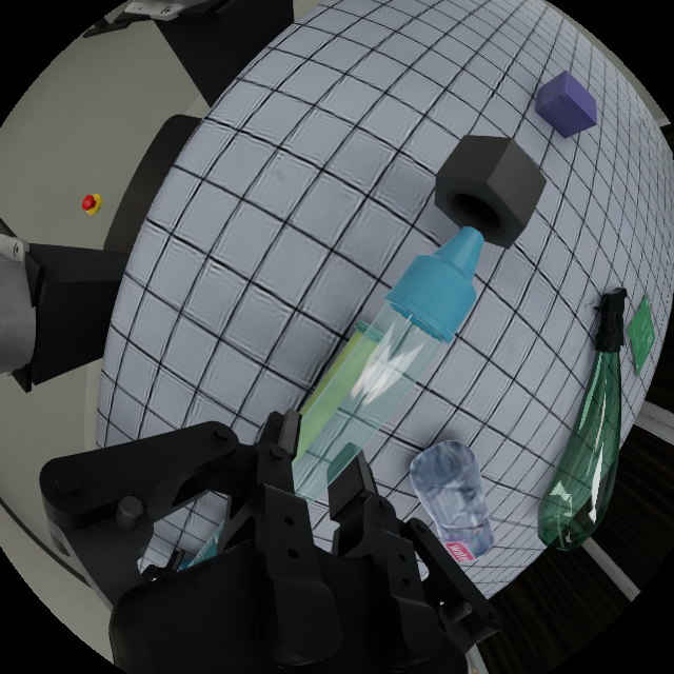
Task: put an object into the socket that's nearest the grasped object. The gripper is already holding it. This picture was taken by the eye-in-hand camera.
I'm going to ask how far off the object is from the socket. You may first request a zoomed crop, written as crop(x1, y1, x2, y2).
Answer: crop(350, 160, 620, 430)
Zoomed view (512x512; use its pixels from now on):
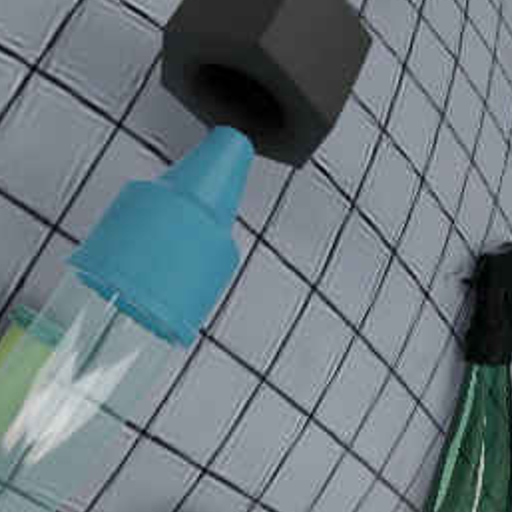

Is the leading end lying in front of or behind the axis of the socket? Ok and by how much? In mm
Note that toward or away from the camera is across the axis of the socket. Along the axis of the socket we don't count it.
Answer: 8.4 mm in front

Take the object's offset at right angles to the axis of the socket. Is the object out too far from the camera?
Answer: No

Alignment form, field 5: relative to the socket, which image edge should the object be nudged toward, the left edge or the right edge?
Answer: Left edge

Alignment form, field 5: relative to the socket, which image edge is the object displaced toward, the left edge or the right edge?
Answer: Right edge

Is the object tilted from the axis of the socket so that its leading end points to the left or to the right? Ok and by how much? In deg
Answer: 1° right

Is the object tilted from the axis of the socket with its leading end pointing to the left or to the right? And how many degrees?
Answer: 1° right
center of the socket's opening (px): (238,102)
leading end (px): (235,139)
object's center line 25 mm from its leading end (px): (182,223)
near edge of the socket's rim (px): (252,77)
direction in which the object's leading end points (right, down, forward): [0.57, -0.81, -0.12]
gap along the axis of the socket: 14.4 mm
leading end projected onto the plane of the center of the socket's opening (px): (260,96)
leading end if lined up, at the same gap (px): (213,143)
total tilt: 1°
